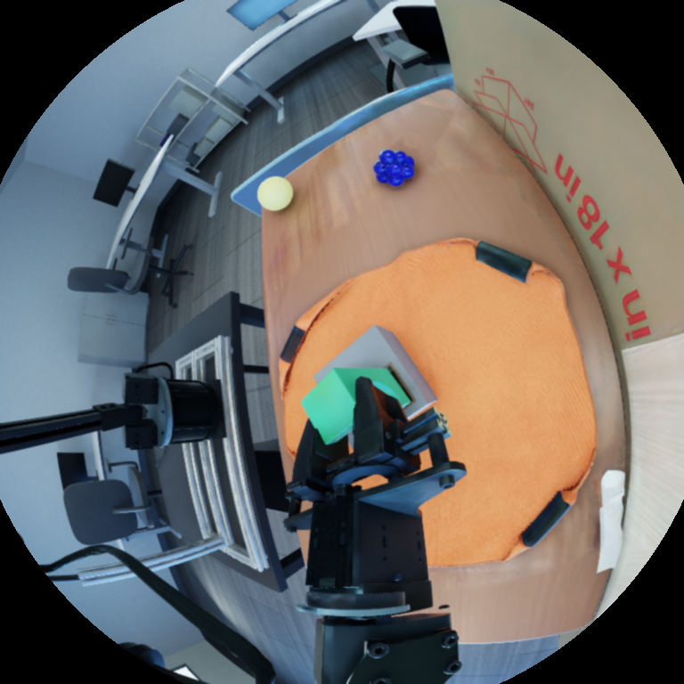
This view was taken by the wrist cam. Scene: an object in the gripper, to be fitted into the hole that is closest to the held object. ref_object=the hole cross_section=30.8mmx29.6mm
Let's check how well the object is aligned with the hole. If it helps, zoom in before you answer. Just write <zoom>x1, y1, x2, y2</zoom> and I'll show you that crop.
<zoom>320, 340, 450, 470</zoom>
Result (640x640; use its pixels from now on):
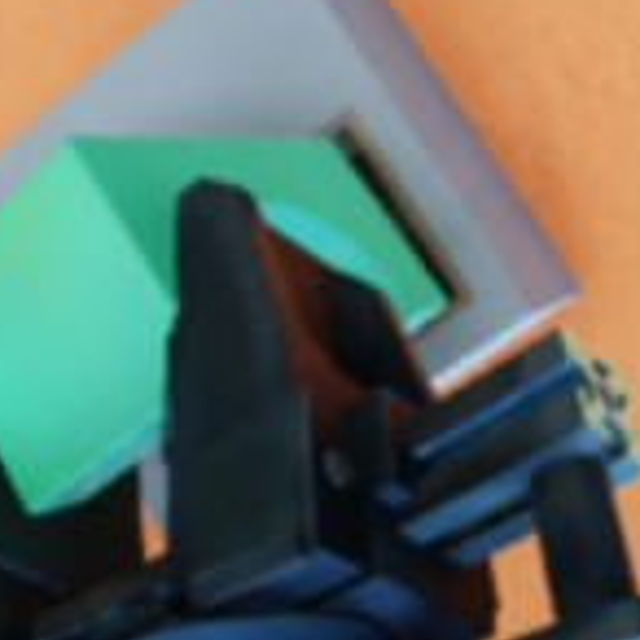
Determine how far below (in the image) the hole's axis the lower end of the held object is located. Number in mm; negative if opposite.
1.9
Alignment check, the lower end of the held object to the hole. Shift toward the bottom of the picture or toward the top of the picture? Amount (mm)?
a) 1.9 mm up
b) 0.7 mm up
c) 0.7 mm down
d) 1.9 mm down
a
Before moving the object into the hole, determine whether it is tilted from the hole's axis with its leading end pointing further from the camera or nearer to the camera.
Nearer
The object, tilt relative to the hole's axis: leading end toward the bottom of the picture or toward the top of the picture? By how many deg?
1° up
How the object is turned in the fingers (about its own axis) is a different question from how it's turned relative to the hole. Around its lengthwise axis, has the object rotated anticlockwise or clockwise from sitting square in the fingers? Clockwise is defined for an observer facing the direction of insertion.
Anticlockwise
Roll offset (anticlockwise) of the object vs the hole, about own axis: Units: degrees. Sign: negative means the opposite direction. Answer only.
4
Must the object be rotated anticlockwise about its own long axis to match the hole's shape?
No
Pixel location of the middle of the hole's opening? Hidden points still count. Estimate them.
(318, 268)
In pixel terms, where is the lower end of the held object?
(313, 283)
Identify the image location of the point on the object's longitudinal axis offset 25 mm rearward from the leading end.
(221, 301)
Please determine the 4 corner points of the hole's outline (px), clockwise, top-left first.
(189, 241), (347, 123), (458, 296), (288, 408)
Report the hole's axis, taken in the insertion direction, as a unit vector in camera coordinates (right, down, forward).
[0.52, 0.12, 0.84]
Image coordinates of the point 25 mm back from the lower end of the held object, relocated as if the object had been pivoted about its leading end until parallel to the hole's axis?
(236, 296)
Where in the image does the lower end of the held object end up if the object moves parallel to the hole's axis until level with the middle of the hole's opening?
(323, 281)
